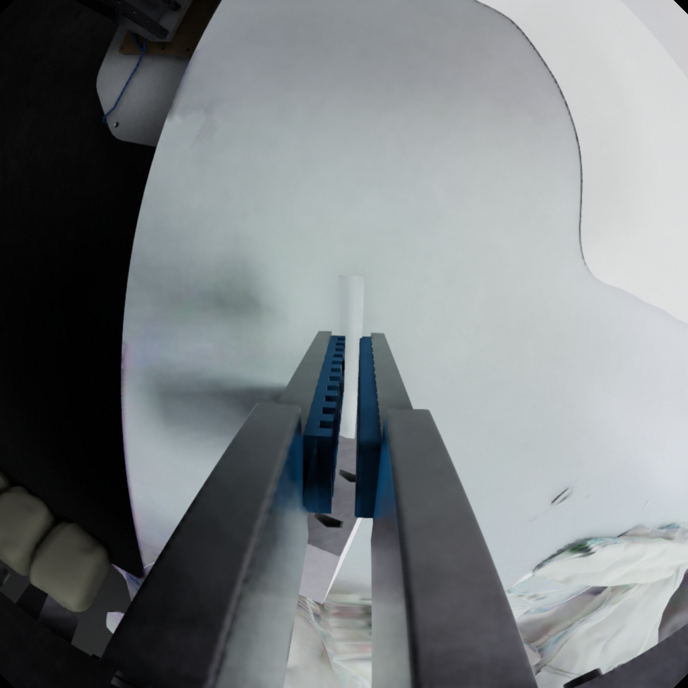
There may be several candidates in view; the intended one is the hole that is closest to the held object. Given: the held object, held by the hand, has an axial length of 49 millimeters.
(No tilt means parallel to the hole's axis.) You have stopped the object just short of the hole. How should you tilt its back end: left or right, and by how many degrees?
Right, 10°
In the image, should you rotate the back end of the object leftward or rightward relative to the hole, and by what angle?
Rightward, 10°
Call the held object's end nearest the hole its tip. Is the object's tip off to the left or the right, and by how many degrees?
The right, 10°
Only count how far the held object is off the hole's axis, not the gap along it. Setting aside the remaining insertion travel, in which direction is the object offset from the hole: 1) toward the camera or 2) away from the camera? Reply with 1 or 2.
2
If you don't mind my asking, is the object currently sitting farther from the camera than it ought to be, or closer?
farther
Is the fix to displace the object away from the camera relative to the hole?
No
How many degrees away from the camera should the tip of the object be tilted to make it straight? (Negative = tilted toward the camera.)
4°
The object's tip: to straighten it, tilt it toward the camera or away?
Away, by 4°.
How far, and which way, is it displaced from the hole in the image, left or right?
4 mm left
